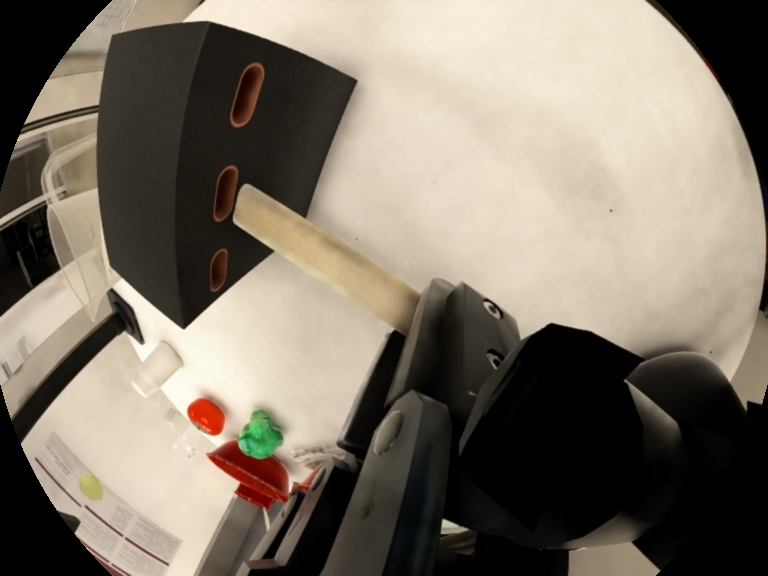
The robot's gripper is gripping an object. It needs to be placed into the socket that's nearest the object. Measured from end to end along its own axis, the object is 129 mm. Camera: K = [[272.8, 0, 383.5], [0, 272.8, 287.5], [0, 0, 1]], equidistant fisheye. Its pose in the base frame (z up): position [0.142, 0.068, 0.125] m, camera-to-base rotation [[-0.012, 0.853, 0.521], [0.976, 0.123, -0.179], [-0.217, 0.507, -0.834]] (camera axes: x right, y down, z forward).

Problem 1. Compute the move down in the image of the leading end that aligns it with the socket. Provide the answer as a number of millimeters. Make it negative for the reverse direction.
-0.5
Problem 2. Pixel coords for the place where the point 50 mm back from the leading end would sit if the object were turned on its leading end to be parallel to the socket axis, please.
(398, 282)
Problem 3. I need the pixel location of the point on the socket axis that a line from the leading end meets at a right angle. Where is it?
(234, 198)
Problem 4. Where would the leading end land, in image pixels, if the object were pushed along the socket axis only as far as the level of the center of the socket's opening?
(231, 198)
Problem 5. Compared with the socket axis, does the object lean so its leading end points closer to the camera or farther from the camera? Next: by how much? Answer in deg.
0 deg
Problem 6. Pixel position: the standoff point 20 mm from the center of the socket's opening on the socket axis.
(282, 221)
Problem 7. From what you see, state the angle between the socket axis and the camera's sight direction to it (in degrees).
54 deg
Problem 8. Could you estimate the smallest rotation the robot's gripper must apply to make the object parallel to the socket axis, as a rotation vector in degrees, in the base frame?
[-3, 1, 5]
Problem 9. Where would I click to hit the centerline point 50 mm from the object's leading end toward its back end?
(388, 300)
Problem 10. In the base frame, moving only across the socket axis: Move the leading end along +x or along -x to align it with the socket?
-x
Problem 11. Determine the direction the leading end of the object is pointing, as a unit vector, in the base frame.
[-0.48, -0.88, -0.05]
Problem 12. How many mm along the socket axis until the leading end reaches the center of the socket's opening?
3.3 mm
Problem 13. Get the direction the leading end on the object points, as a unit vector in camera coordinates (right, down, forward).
[-0.84, -0.54, -0.05]
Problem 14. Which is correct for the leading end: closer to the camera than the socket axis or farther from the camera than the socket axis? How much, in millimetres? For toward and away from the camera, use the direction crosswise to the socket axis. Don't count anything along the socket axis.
Farther, 3.7 mm
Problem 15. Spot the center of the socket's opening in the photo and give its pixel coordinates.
(225, 194)
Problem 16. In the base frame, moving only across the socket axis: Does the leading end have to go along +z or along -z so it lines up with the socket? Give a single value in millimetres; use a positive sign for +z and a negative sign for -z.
2.9
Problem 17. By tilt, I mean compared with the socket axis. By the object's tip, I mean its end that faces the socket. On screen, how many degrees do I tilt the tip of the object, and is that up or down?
6°, down
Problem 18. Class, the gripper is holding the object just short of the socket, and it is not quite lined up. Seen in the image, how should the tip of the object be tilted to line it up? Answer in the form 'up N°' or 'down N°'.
down 6°
